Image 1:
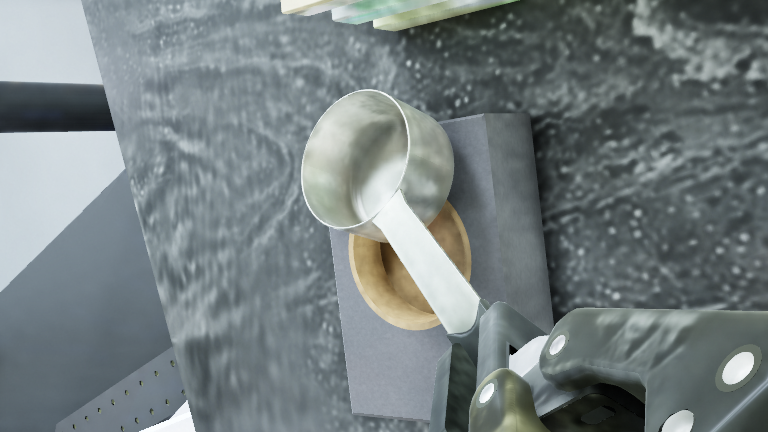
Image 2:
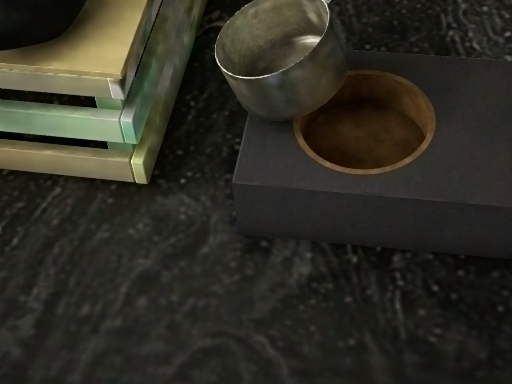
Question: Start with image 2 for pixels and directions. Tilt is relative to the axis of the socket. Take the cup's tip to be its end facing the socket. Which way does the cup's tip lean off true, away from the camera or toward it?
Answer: Toward
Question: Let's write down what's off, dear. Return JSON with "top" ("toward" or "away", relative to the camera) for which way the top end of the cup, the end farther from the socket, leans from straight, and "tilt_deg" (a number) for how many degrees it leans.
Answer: {"top": "away", "tilt_deg": 2}
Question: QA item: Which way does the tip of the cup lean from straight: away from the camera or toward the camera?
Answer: The tip leans 2° toward the camera.
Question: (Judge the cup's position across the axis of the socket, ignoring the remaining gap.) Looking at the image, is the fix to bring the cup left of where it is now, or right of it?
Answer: The fix is to bring it right.
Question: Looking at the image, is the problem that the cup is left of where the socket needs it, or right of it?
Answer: It's left of it.
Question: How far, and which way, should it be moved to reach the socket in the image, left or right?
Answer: 24 mm right
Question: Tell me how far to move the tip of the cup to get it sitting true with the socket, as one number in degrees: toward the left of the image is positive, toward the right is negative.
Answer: 18°
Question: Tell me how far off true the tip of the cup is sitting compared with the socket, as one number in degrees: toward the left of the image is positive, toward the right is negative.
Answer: -18°
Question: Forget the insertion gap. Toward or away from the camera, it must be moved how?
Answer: Toward the camera
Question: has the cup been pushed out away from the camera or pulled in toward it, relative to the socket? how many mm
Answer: pushed out away from the camera, 12 mm
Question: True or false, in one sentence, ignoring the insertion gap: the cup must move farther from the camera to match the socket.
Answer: False, it must not move farther from the camera.
